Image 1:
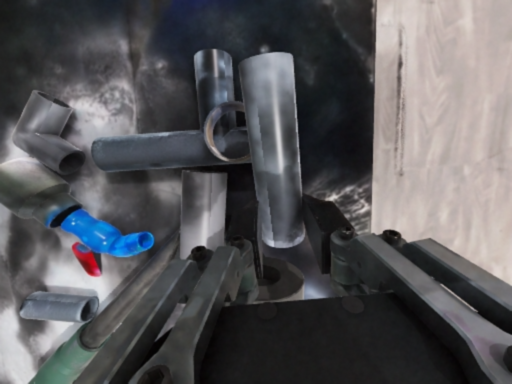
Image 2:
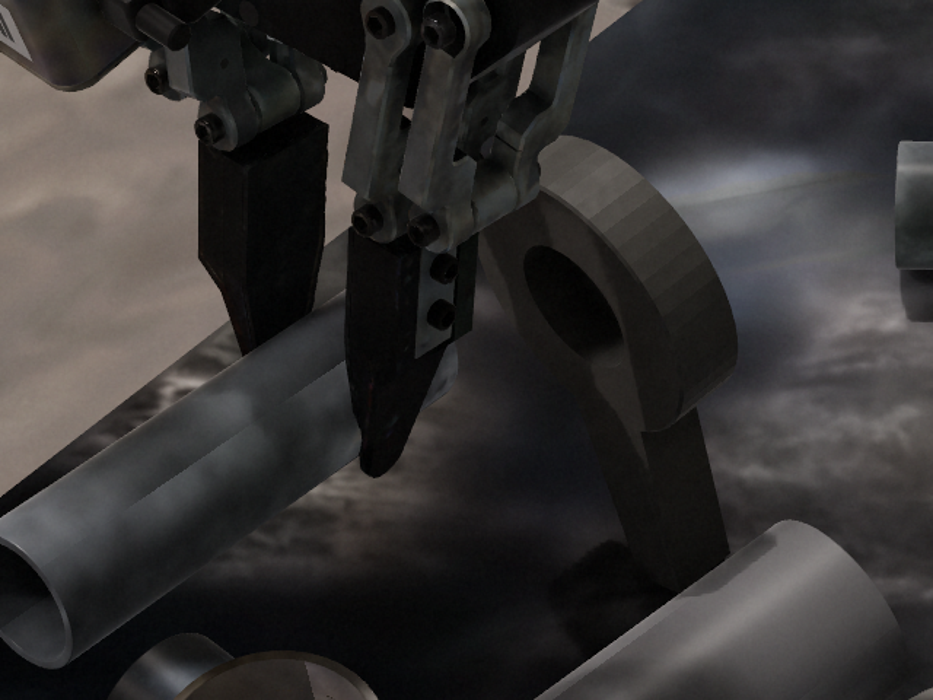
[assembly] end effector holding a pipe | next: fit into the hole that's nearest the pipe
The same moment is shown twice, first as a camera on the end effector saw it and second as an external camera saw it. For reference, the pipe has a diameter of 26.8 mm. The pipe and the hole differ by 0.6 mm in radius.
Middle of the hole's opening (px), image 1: (260, 274)
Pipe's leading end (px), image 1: (283, 235)
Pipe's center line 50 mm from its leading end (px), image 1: (275, 158)
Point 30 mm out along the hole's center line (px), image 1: (261, 231)
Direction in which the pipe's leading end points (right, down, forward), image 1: [0.13, 0.94, 0.32]
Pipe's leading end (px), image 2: (405, 335)
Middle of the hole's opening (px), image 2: (573, 307)
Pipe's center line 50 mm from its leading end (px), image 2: (218, 463)
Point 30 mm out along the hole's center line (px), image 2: (456, 395)
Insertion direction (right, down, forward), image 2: [0.74, -0.55, 0.38]
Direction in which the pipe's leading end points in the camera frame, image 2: [0.66, -0.46, 0.60]
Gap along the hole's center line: 29.4 mm
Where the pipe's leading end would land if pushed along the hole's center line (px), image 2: (520, 250)
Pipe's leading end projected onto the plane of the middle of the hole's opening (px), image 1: (282, 279)

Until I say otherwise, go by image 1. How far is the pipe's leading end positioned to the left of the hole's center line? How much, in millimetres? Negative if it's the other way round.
-14.5

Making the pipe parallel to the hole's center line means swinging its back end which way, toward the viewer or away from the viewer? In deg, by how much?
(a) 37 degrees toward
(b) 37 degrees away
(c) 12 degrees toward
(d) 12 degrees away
d

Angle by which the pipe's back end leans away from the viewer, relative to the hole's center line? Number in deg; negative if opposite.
-12

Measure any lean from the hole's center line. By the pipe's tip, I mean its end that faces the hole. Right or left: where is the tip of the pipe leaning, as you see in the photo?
right

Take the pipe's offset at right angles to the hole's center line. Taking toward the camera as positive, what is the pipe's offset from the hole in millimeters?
5.1 mm

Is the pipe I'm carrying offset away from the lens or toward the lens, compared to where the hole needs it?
It's offset toward the lens.
